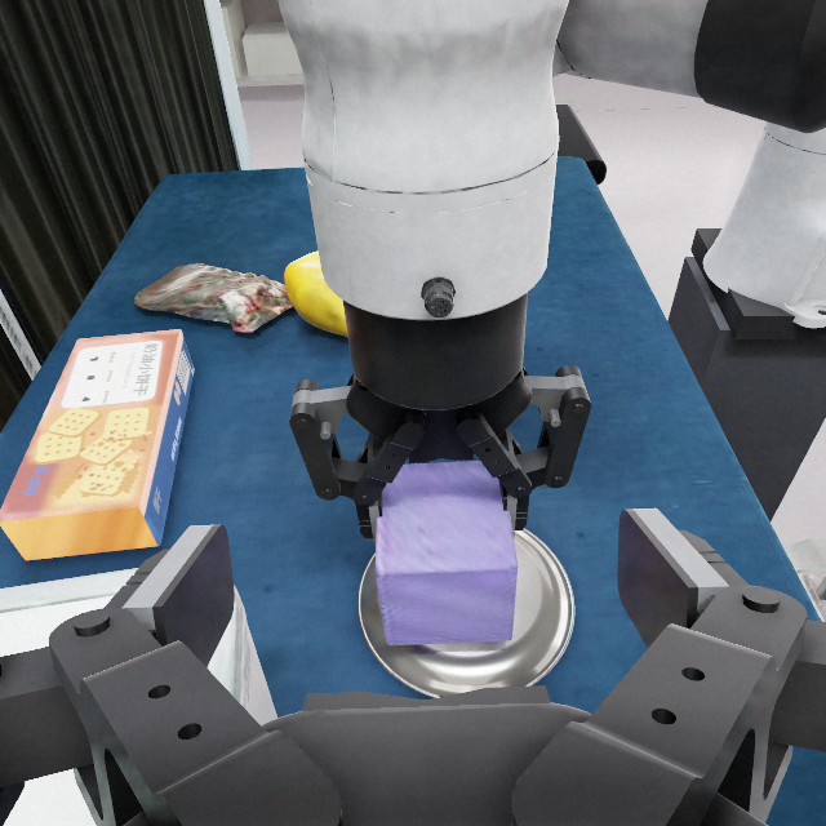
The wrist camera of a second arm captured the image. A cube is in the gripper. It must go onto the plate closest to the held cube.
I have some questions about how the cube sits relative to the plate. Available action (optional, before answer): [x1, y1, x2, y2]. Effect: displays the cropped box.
[230, 436, 620, 826]
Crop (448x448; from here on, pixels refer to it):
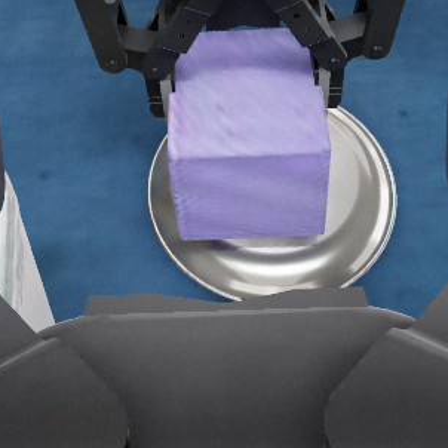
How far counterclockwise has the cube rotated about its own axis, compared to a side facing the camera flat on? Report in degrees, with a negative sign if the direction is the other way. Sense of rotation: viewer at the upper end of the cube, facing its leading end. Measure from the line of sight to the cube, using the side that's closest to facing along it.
2
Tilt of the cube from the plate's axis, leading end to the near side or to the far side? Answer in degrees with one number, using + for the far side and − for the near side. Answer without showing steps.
0
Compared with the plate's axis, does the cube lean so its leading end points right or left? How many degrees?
1° right
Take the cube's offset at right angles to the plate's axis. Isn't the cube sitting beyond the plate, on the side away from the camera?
No
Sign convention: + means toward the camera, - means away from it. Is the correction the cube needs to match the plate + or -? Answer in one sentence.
The correction is -.
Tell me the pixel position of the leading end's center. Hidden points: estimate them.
(248, 174)
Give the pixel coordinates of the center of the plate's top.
(271, 171)
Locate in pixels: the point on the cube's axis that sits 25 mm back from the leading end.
(247, 145)
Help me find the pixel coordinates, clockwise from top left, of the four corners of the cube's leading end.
(181, 120), (307, 114), (325, 236), (180, 242)
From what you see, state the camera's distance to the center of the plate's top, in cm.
44.1 cm
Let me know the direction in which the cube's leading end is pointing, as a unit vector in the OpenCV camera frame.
[0.05, 0.74, 0.67]
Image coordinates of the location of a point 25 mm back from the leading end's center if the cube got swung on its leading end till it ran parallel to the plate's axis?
(248, 146)
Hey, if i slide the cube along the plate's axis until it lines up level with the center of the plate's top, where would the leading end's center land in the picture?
(248, 199)
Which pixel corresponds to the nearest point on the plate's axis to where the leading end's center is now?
(272, 145)
